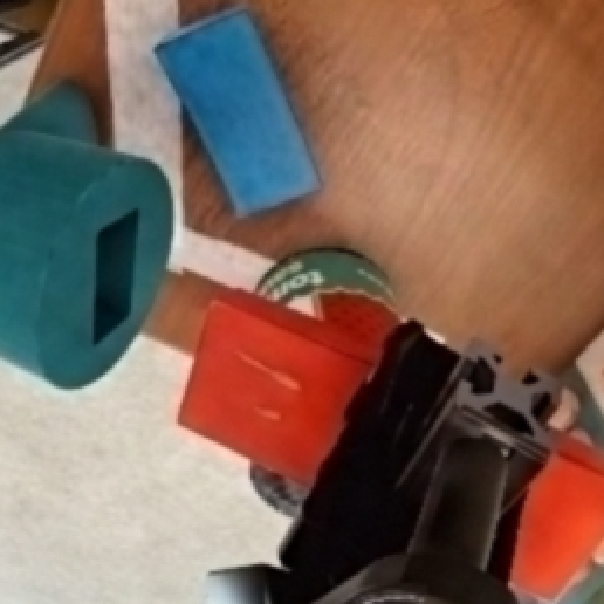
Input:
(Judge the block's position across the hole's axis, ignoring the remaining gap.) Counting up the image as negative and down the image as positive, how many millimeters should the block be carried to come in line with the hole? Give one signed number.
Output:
-8 mm
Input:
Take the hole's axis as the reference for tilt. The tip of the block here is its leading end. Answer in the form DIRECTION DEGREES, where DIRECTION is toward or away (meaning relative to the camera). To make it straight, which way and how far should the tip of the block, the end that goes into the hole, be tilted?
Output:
toward 2
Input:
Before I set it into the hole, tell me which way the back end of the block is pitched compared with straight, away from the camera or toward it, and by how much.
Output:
Toward the camera by 2°
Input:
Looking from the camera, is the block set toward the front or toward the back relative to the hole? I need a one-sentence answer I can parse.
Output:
It is set toward the front.
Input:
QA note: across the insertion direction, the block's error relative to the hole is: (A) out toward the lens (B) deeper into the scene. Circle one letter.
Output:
A
